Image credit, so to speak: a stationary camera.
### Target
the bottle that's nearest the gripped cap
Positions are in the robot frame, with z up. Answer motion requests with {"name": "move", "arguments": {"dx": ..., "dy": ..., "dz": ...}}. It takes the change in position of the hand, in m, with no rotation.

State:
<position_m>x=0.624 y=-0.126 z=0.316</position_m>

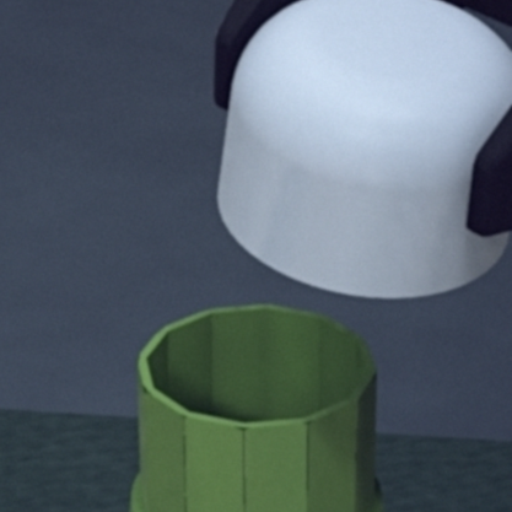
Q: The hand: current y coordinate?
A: -0.126 m

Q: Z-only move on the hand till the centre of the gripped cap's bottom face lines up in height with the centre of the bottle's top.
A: {"name": "move", "arguments": {"dx": 0.000, "dy": 0.000, "dz": -0.031}}
